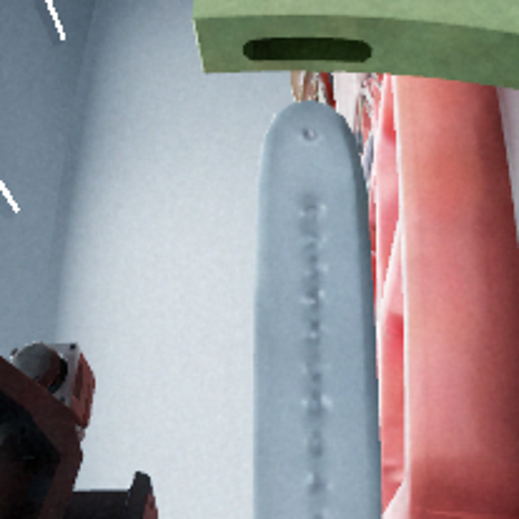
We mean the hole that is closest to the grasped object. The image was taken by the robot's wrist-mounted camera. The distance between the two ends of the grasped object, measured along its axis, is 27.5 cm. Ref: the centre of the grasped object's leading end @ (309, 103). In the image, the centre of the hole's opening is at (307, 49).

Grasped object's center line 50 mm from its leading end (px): (313, 300)
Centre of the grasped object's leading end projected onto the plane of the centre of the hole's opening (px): (309, 86)
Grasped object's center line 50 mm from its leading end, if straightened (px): (305, 301)
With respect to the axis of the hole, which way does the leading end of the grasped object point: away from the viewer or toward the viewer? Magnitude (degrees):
Away, 0.5 deg
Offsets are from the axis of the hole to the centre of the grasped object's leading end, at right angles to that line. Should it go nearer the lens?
Yes
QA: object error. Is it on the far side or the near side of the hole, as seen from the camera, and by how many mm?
Far side, 11.2 mm
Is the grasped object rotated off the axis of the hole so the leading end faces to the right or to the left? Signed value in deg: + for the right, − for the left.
-1.5
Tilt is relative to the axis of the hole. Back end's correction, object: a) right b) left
b
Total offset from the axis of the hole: 11.2 mm
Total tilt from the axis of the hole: 1.6 deg
